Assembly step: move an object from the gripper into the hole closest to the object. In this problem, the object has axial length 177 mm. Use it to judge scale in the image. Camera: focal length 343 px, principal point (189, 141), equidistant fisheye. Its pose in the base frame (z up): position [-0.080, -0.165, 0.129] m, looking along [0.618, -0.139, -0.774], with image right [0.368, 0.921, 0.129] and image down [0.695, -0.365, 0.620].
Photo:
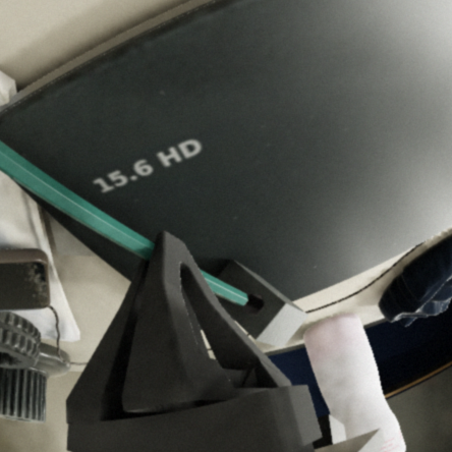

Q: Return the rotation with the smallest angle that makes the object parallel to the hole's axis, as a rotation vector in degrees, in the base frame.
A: [0, 0, 0]
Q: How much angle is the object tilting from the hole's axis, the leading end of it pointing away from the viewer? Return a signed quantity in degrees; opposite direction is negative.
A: 0
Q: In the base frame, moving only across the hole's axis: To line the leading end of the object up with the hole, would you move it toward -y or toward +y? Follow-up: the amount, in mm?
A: 1.5 mm +y
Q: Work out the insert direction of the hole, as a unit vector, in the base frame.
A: [0.96, 0.27, 0.00]
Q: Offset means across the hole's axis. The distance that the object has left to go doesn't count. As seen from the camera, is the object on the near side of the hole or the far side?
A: far
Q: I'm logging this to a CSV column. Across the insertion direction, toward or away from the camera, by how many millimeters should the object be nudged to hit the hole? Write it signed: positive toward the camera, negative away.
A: 1.9
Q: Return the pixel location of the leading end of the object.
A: (243, 299)
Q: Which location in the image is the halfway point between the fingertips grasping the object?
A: (165, 242)
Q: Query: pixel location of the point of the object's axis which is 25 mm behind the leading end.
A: (217, 287)
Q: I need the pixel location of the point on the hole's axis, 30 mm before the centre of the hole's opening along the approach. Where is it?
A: (225, 290)
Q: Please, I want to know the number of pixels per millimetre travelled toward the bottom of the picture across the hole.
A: 1.8
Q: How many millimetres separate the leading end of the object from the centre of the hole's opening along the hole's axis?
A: 8.9 mm
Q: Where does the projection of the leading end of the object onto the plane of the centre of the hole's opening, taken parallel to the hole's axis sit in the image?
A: (250, 303)
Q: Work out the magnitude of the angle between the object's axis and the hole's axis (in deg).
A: 0
